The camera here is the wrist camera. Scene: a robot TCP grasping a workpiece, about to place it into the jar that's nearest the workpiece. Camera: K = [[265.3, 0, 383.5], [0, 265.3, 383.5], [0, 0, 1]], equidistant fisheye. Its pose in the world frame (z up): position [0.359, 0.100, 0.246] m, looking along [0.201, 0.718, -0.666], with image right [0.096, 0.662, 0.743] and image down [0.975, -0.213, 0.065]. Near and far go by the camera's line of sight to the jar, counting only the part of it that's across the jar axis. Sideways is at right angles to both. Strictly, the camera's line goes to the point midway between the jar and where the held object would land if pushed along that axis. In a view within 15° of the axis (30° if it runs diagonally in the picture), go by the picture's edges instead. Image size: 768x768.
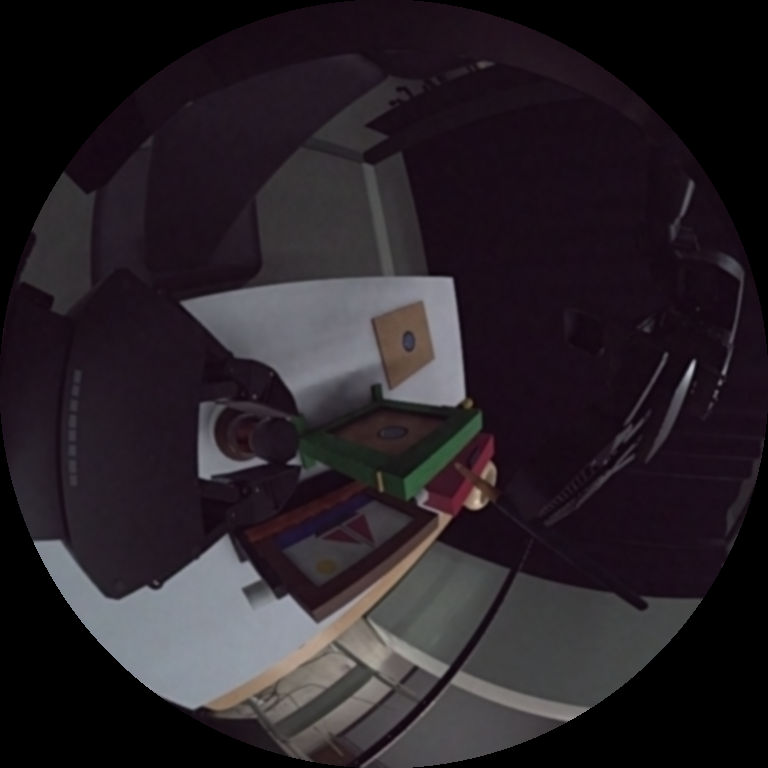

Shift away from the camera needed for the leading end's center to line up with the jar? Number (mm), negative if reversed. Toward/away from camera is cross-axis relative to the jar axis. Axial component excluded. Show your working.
Leading end at (258, 440), jar at (250, 437)
Gap along the axis ≈ 10.4 mm
Pushed straight in, it lands at (253, 437)
Its miss has a component of 2.1 px away from the camera
Scale that way ≈ 1.16 px/mm
Offset = 2.1 / 1.16 = 1.8 mm
Final answer: -1.8

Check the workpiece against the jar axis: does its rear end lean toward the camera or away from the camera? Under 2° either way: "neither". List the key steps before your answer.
Leading end at (258, 440)
20 mm back along its center line: (275, 440)
If it were straight, that would be at (268, 447)
The difference has a component of 3.3 px away from the camera
At about 1.27 px/mm, that's 3.3 / 1.27 = 2.6 mm
Its rear end leans asin(2.6 / 20) = 7° that way, so its leading end points toward the camera
Final answer: Away

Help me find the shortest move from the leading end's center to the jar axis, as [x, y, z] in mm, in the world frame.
[-0.4, -2.3, 0.0]

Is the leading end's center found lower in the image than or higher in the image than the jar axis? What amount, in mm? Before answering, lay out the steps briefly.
Leading end at (258, 440), jar at (250, 437)
Gap along the axis ≈ 10.4 mm
Pushed straight in, it lands at (253, 437)
Its miss has a component of 1.9 px up in the image
Scale that way ≈ 1.25 px/mm
Offset = 1.9 / 1.25 = 1.5 mm
Final answer: 1.5 mm higher

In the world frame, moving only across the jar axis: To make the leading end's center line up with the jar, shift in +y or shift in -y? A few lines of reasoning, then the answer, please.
Move down in the image ≈ 1.5 mm, along [0.64, -0.77, 0.00]
Move away from the camera ≈ -1.8 mm, along [0.77, 0.64, 0.00]
y: 1.5 × -0.77 + -1.8 × 0.64 = -2.3 mm
Final answer: -y

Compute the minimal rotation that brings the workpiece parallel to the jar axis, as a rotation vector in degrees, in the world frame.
[20, 7, 0]

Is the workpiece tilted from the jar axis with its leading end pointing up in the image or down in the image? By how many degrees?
20° down

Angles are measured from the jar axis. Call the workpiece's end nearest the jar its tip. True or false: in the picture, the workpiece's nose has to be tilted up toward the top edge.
True
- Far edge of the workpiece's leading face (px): (267, 447)
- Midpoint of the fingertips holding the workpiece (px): (284, 441)
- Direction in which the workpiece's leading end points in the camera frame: [-0.91, 0.13, 0.40]
